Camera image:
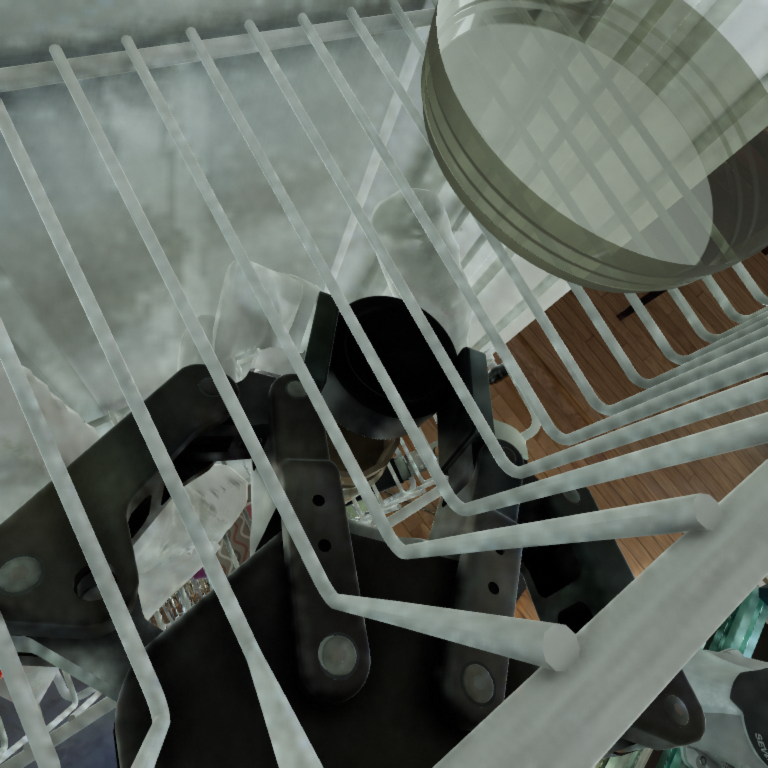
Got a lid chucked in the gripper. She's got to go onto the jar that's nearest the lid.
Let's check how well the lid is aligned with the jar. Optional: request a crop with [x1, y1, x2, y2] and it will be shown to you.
[230, 260, 500, 530]
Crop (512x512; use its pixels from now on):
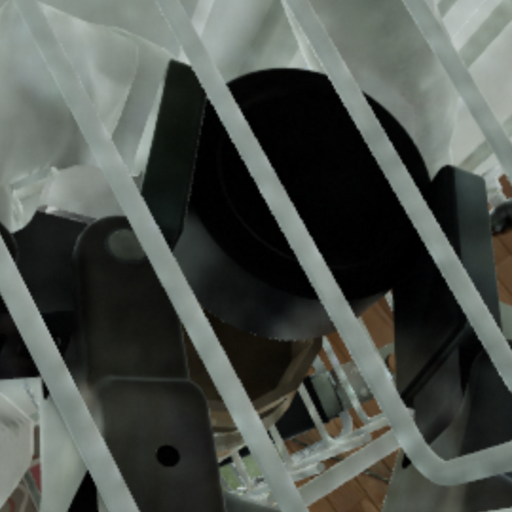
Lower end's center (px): [276, 225]
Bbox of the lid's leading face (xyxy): [155, 122, 388, 340]
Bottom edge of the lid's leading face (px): [280, 342]
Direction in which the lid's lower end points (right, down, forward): [-0.35, 0.44, 0.82]
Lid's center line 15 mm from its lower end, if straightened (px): [299, 193]
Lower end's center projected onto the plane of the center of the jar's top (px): [252, 259]
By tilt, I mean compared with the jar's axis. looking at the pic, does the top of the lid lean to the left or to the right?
right
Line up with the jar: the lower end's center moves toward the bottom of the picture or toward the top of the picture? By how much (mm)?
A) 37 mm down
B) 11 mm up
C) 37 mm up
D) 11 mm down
D
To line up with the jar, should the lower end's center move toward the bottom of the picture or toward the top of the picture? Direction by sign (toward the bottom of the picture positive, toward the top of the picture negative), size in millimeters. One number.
11
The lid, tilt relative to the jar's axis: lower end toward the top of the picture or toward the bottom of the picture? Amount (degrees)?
Down, 6.3 degrees
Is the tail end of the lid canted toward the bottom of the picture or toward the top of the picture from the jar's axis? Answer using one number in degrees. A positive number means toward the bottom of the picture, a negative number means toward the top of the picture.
-6.3
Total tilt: 8.1 degrees
